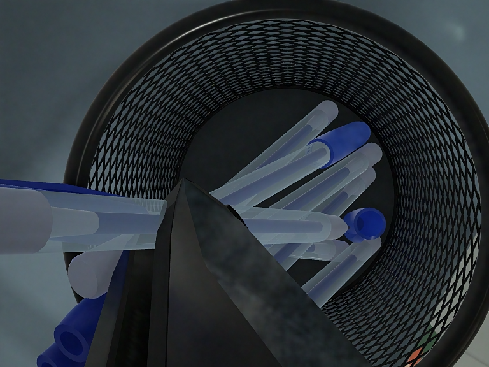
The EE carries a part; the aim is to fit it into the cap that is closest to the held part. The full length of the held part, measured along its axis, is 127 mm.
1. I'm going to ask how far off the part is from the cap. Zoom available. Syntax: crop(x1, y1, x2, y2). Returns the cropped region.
crop(300, 150, 410, 260)
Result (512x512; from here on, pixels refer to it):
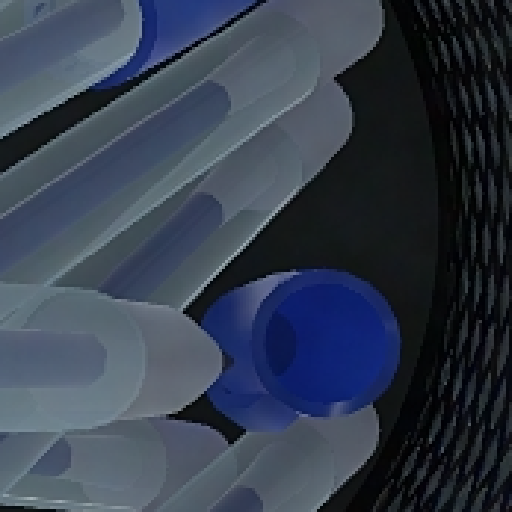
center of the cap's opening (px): [325, 343]
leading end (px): [229, 361]
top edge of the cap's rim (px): [324, 282]
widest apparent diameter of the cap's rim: 122 px
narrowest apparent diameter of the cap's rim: 118 px
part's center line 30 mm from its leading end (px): [44, 358]
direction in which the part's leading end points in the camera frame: [0.48, 0.07, 0.88]
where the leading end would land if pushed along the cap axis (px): [224, 361]
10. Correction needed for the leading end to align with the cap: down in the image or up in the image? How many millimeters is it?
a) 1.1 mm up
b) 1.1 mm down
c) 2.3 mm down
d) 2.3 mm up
a
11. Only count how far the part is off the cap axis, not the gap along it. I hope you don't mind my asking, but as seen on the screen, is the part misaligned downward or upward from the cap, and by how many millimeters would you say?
Downward, 1.1 mm
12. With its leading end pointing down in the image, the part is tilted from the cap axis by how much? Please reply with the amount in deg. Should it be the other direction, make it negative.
+1
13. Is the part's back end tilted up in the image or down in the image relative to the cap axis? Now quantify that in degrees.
up, 1°
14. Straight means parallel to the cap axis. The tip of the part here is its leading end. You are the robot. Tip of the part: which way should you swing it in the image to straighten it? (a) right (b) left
b
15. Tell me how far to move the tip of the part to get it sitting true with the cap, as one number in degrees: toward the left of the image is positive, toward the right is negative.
25°
